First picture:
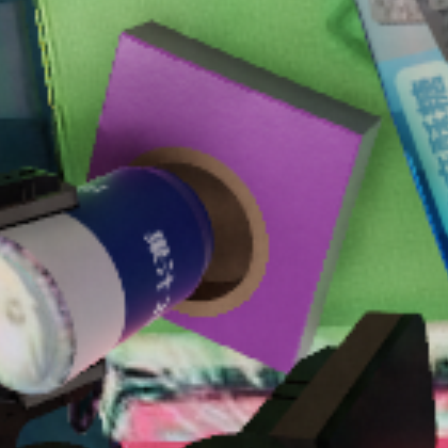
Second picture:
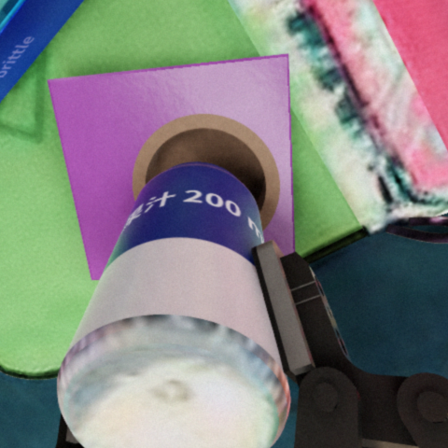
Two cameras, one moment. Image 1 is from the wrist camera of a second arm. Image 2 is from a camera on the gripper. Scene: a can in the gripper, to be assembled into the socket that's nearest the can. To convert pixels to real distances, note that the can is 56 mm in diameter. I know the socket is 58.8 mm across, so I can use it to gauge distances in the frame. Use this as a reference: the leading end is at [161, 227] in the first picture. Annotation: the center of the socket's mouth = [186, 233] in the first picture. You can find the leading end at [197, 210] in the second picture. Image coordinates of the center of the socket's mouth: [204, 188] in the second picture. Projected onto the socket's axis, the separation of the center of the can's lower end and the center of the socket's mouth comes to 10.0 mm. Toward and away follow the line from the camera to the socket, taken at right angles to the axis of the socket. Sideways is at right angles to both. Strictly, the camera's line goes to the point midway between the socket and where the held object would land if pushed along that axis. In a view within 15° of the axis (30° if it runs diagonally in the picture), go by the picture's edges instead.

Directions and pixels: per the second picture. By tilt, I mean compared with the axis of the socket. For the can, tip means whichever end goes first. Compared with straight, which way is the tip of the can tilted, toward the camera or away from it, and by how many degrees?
Toward the camera, 6°

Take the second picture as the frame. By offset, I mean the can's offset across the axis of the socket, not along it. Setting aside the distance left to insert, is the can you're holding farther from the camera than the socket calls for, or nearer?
Farther

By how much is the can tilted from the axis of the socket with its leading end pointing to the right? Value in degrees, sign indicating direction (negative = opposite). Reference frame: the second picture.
-5

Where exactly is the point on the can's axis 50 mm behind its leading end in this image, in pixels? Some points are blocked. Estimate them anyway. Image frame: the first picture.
[87, 270]

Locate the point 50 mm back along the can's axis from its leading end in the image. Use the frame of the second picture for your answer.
[188, 280]

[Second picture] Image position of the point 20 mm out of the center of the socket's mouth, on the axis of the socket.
[199, 203]

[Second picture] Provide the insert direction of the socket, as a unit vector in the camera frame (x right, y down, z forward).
[0.10, -0.31, 0.94]

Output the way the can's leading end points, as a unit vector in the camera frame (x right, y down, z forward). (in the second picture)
[0.05, -0.43, 0.90]

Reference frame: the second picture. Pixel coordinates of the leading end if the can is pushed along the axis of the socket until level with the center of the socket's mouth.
[200, 202]

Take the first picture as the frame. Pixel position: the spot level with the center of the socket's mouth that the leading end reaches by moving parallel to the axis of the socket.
[172, 219]

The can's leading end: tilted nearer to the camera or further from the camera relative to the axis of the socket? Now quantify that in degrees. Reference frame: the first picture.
nearer, 6°

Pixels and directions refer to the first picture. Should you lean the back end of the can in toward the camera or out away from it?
toward
